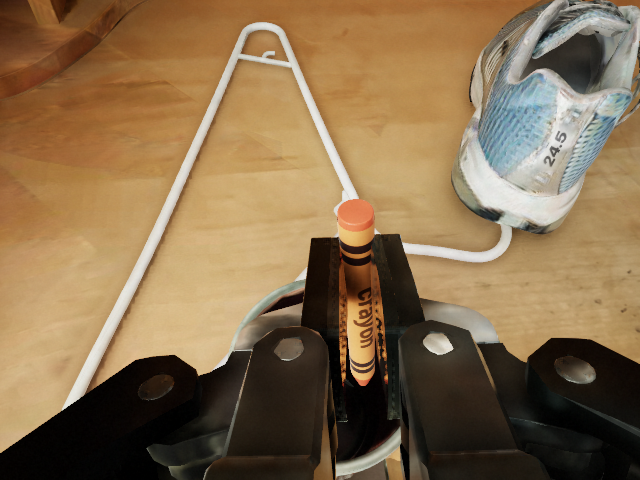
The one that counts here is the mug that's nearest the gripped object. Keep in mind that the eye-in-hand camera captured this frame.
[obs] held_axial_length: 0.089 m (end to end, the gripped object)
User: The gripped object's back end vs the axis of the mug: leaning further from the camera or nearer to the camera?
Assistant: further
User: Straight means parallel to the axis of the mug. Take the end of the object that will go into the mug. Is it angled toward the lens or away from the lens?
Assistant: Toward the lens
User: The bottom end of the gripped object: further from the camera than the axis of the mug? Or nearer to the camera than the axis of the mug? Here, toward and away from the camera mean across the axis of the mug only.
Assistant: nearer
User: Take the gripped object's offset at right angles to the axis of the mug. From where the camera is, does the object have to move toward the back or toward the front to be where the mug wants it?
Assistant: back
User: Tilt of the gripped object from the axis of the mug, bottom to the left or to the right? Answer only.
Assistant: right
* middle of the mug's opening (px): (328, 363)
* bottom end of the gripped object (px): (363, 382)
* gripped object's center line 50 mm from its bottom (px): (360, 308)
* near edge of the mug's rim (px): (294, 456)
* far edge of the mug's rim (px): (355, 288)
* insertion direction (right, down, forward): [-0.07, 0.57, 0.82]
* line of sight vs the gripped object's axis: 23.0°
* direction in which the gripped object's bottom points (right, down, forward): [0.09, 0.64, 0.76]
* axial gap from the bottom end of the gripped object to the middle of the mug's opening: 1.0 mm
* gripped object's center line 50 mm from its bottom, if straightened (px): (390, 323)
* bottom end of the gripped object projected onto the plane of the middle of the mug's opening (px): (362, 383)
